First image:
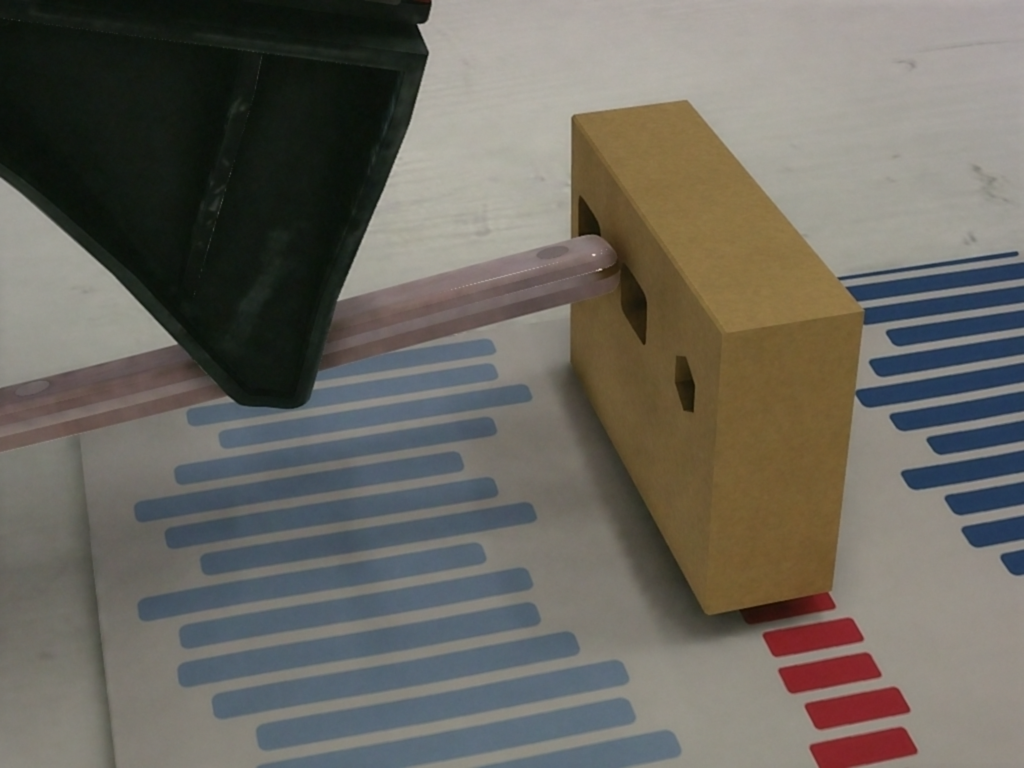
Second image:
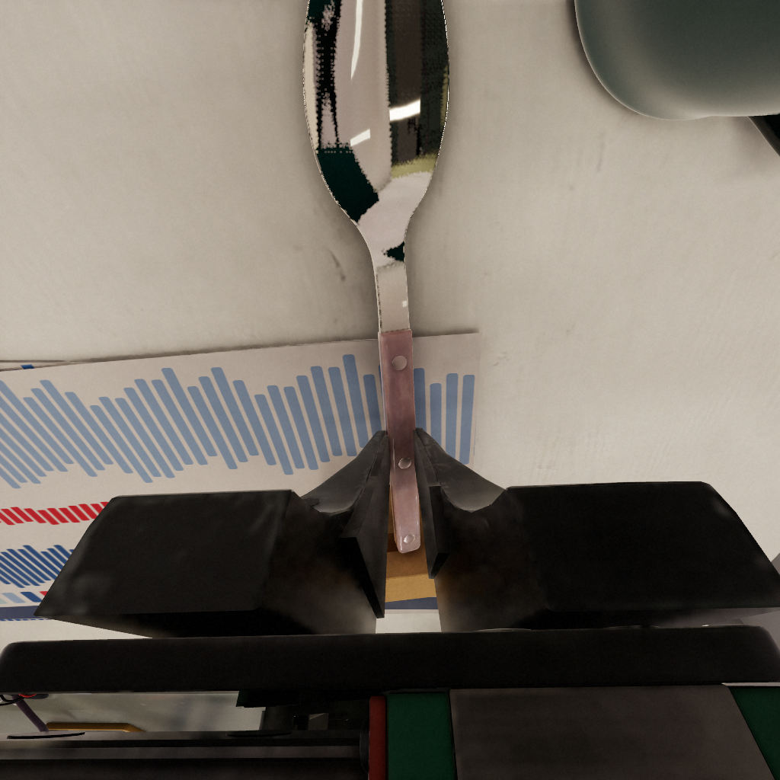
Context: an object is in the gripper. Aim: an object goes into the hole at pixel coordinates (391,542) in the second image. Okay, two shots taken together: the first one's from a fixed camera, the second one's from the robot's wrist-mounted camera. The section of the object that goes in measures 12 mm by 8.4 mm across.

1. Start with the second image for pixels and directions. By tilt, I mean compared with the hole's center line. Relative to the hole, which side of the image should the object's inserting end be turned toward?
Right
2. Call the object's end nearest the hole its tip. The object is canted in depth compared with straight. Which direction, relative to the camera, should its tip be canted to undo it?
Away from the camera
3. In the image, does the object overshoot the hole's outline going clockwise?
No.
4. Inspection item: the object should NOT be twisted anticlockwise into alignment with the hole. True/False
True
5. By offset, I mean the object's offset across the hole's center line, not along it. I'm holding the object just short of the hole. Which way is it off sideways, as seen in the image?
Right.
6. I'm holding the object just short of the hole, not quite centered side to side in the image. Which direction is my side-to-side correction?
Leftward.
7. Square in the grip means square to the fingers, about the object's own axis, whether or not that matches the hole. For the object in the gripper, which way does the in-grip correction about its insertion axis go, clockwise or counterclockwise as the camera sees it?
clockwise
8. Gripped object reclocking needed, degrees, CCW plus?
-16.6°
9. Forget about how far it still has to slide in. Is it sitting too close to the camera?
Yes
